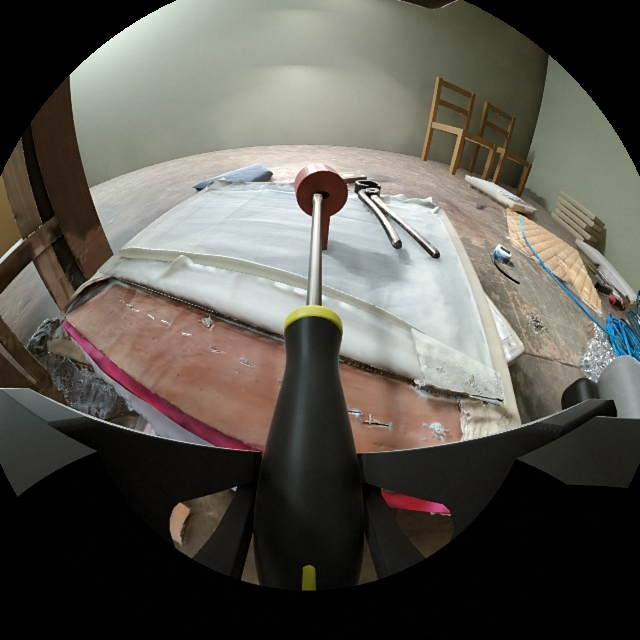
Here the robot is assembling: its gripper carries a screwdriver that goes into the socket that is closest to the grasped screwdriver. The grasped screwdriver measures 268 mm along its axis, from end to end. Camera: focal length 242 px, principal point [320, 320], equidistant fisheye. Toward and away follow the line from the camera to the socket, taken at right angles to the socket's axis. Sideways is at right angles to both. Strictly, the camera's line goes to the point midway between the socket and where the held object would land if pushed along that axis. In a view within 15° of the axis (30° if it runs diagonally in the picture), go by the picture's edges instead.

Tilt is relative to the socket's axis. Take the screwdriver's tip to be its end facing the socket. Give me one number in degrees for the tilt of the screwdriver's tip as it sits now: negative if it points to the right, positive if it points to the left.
-9°

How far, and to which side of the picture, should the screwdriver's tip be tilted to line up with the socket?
9° to the left

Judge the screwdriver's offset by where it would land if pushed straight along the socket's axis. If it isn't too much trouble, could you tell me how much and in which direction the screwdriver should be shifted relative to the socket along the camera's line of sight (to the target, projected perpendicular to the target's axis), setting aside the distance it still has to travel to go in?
3.6 mm away from the camera

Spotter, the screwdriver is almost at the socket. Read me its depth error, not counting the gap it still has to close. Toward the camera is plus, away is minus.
+3.6 mm

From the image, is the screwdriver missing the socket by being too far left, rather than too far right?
Yes
